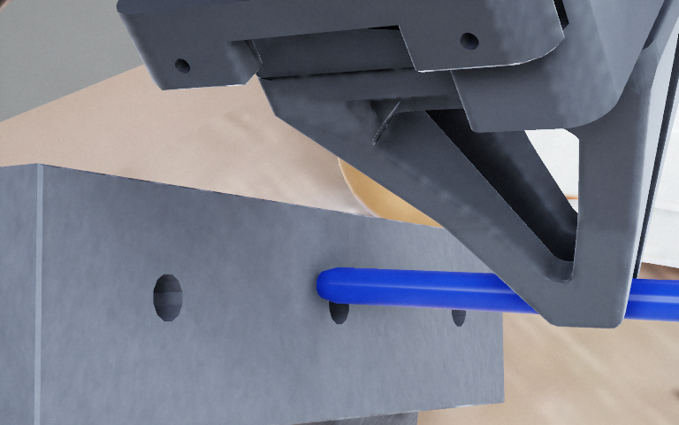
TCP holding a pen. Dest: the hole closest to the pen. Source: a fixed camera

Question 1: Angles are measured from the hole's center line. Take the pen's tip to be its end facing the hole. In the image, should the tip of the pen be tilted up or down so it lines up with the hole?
down
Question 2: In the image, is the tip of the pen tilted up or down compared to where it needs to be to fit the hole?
up
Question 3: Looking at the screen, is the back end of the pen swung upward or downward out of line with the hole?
downward
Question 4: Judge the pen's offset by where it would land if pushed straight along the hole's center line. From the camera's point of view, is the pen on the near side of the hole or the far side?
The near side.
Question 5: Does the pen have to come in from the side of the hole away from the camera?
No
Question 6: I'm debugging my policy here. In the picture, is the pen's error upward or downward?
Upward
